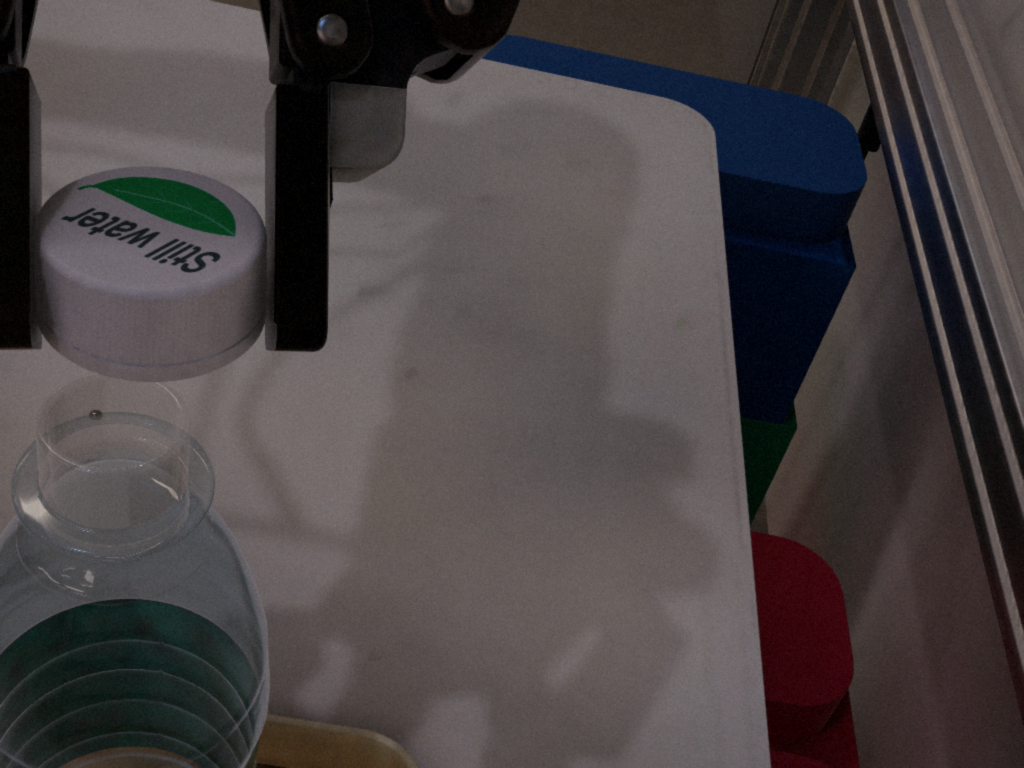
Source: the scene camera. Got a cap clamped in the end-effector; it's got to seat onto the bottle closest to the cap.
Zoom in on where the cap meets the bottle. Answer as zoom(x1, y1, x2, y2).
zoom(0, 110, 510, 620)
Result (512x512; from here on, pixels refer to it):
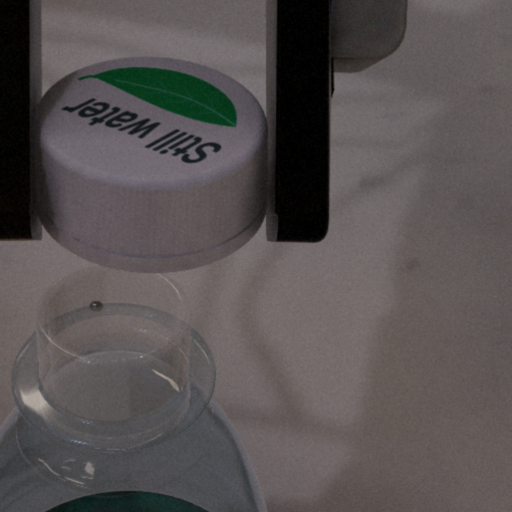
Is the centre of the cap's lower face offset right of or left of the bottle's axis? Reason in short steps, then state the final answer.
Leading end at (154, 200), bottle at (114, 310)
Gap along the axis ≈ 34.1 mm
Pushed straight on, it lands at (152, 357)
Its miss has a component of 37.6 px right
Scale that way ≈ 6.22 px/mm
Offset = 37.6 / 6.22 = 6.0 mm
So: right
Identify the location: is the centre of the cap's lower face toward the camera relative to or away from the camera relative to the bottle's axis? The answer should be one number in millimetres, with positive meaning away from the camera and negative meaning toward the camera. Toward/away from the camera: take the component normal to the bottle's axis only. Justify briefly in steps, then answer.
Leading end at (154, 200), bottle at (114, 310)
Gap along the axis ≈ 34.1 mm
Pushed straight on, it lands at (152, 357)
Its miss has a component of 47.9 px toward the camera
Scale that way ≈ 4.3 px/mm
Offset = 47.9 / 4.3 = 11.1 mm
So: -11.1
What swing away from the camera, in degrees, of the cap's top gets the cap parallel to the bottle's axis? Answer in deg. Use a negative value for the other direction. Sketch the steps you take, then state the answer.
Leading end at (154, 200)
10 mm back along its center line: (153, 145)
If it were straight, that would be at (154, 147)
The difference has a component of 1.2 px away from the camera
At about 4.35 px/mm, that's 1.2 / 4.35 = 0.3 mm
Its top leans asin(0.3 / 10) = 2° that way, so its leading end points toward the camera
So: -2
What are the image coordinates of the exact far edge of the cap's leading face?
(152, 134)
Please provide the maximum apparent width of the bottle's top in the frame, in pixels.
157 px
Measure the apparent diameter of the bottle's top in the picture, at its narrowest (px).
106 px
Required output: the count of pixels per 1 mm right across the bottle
6.2
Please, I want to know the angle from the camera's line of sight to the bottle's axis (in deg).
45°
